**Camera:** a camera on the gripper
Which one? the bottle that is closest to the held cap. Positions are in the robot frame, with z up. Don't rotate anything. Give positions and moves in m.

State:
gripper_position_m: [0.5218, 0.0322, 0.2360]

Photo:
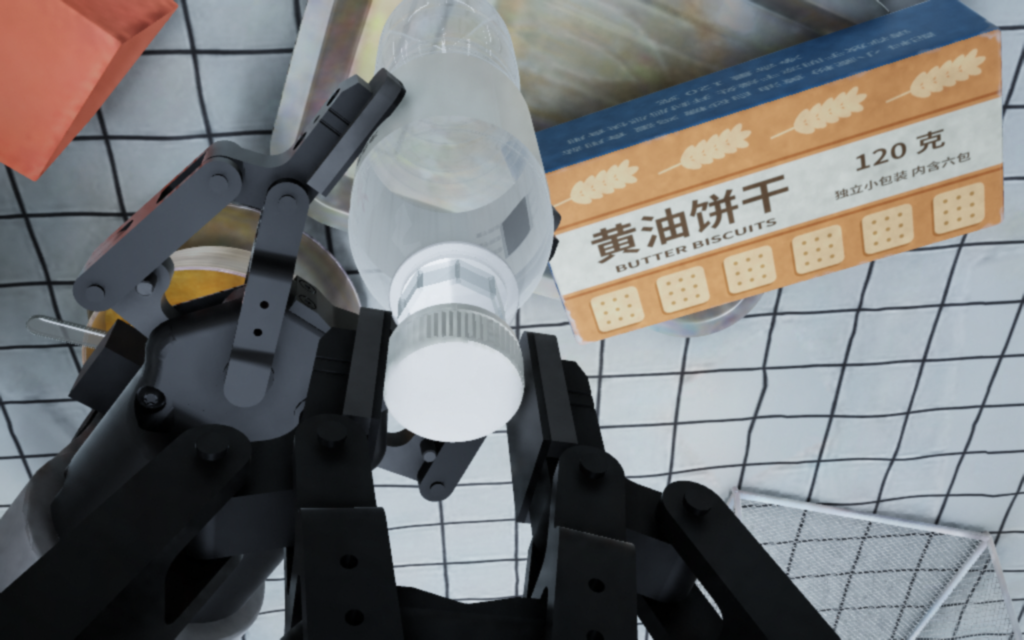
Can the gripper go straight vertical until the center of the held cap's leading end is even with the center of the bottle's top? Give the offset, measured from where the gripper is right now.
[0.0000, 0.0000, -0.0099]
